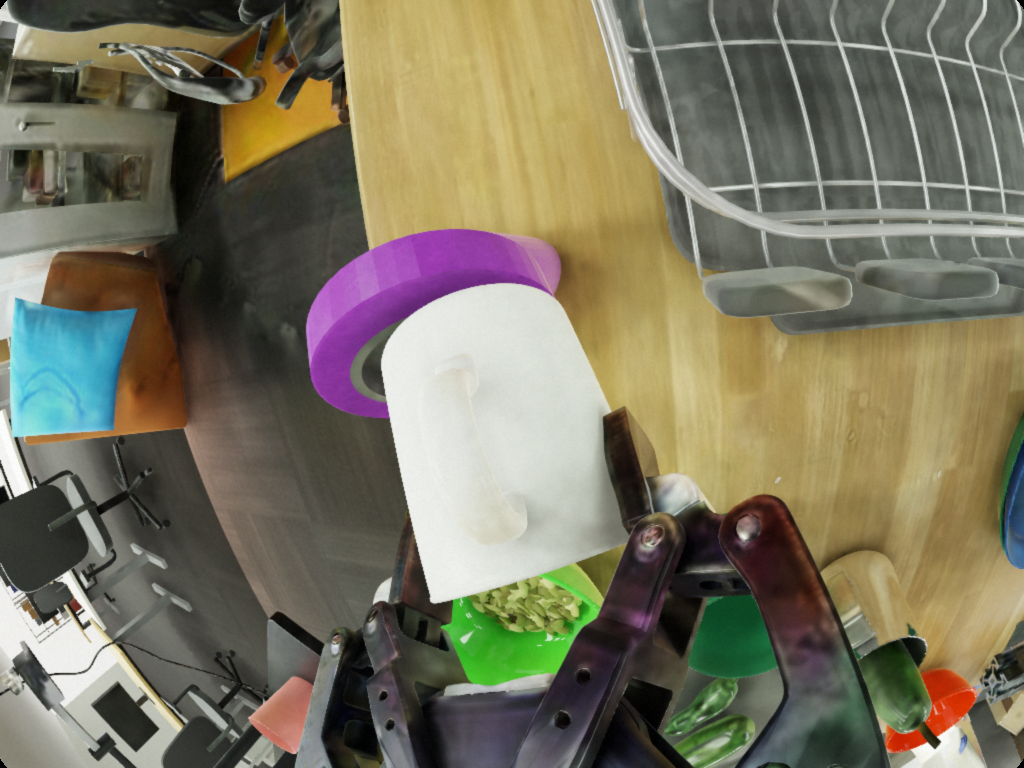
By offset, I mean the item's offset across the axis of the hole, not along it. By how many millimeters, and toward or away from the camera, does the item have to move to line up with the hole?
30 mm away from the camera.

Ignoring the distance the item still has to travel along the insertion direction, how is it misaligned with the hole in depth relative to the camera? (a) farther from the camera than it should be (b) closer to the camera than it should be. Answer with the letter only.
b

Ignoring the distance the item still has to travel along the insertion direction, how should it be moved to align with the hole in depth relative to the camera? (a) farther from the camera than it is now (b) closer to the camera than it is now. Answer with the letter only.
a

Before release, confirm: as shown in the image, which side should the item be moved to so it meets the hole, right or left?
Left

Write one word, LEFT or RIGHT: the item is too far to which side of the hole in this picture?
RIGHT
